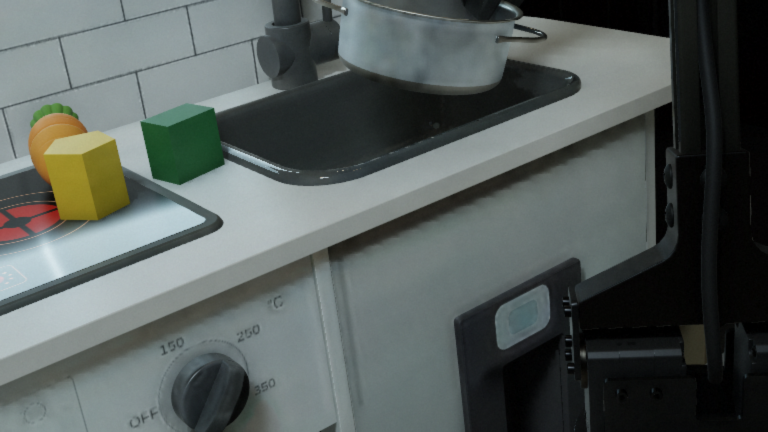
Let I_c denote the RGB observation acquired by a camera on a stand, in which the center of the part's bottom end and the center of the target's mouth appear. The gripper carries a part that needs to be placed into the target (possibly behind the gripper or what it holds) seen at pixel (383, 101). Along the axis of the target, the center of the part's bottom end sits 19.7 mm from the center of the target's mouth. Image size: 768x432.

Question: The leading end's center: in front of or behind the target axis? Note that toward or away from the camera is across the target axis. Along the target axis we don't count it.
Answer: in front
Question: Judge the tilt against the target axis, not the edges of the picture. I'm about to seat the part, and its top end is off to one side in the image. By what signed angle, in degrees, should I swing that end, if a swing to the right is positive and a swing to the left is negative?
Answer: -15°
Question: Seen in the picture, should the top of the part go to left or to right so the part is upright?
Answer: left
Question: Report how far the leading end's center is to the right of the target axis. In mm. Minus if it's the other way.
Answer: +25.7
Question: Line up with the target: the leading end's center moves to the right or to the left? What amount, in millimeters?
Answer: 25.7 mm left
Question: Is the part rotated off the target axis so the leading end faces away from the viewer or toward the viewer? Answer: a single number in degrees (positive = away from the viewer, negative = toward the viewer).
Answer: -1
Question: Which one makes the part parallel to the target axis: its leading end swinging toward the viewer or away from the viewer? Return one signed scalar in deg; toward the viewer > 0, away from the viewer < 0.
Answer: -1
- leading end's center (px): (418, 74)
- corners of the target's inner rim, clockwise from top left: (182, 125), (429, 45), (586, 77), (317, 180)
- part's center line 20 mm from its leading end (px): (423, 45)
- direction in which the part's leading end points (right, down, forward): [-0.15, 0.92, 0.38]
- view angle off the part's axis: 76°
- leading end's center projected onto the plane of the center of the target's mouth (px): (421, 102)
